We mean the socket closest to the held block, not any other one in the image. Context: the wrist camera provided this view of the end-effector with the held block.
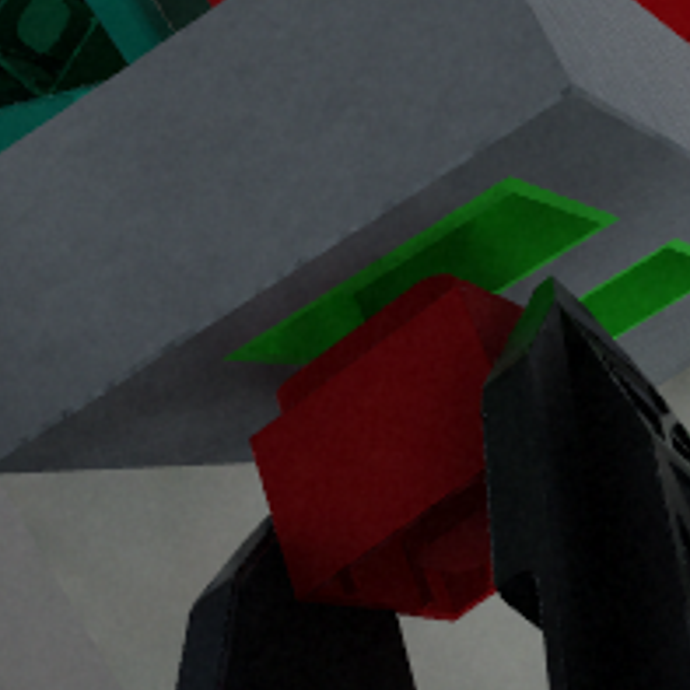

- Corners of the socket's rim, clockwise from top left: [244, 351], [501, 188], [603, 224], [381, 362]
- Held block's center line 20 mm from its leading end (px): [474, 510]

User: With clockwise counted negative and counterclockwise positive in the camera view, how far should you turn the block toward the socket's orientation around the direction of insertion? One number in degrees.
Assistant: -3.7°

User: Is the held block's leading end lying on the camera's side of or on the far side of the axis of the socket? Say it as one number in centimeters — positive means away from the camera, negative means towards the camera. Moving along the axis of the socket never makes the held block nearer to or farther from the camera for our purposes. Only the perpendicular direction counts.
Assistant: -0.1
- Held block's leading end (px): [412, 354]

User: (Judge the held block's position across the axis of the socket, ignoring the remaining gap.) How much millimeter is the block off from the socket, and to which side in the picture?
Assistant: 6 mm to the left

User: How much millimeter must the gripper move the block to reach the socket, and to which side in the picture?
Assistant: 6 mm to the right

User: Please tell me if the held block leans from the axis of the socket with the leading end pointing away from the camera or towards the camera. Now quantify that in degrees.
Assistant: Away, 12.5°

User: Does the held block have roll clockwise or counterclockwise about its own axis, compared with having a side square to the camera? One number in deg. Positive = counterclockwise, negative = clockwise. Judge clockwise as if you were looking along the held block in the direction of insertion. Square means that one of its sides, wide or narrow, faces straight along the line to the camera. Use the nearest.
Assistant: 25.9
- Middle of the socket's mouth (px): [435, 283]
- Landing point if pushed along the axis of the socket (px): [390, 303]
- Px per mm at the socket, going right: 8.2
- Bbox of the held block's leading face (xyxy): [263, 265, 550, 431]

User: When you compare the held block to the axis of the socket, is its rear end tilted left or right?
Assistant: Left

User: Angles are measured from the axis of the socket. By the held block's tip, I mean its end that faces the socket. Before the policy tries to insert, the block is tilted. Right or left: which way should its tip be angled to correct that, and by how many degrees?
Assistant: Left, 2.0 degrees

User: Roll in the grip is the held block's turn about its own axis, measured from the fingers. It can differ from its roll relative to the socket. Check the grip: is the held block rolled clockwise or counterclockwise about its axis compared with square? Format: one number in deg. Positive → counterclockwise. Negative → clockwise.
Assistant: -2.9
